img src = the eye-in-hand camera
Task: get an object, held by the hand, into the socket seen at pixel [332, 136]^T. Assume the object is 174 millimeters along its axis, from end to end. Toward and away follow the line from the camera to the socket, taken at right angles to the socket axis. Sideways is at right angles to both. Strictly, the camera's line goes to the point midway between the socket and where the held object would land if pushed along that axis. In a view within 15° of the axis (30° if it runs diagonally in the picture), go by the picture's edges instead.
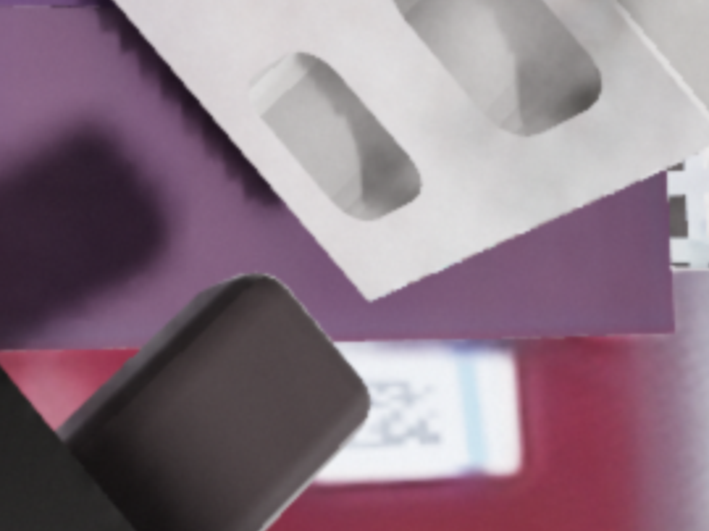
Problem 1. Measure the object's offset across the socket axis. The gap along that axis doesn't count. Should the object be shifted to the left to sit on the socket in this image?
Yes

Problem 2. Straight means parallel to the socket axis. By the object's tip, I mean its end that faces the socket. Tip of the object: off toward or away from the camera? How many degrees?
Toward, 2°

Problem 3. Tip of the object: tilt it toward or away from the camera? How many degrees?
Away, 2°

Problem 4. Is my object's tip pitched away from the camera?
No.

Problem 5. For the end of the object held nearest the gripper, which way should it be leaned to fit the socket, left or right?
right

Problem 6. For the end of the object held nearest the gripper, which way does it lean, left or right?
left

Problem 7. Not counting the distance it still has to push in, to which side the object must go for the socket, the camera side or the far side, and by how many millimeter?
To the camera side, 3.1 mm.
